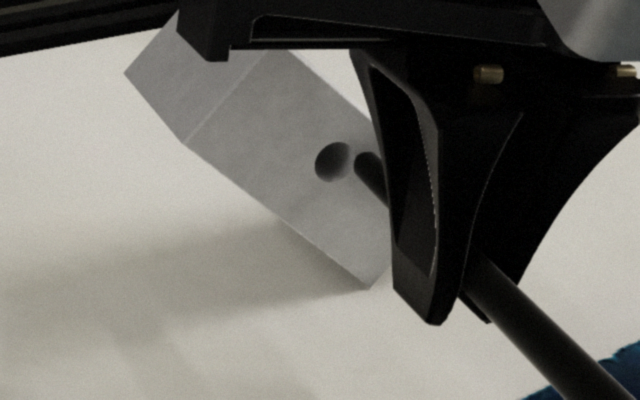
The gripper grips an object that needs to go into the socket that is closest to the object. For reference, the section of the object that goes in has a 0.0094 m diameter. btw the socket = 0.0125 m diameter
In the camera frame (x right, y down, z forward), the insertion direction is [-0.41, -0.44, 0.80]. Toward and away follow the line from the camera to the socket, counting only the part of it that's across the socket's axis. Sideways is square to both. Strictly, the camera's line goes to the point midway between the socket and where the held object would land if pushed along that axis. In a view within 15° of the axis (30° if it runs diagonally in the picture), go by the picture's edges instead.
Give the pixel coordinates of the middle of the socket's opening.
[334, 162]
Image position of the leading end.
[360, 159]
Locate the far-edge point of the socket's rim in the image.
[347, 174]
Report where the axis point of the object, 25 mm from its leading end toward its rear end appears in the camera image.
[399, 198]
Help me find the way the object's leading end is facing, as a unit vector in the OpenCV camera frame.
[-0.41, -0.45, 0.80]
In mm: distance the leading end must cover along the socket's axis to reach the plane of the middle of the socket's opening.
1.9 mm
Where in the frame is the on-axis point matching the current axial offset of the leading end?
[337, 165]
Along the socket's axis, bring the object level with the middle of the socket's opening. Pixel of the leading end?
[358, 156]
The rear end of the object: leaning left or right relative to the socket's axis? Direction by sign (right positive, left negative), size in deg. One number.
0
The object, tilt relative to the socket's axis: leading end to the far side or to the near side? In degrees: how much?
0°
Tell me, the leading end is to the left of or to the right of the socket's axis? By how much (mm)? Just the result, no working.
5.9 mm right
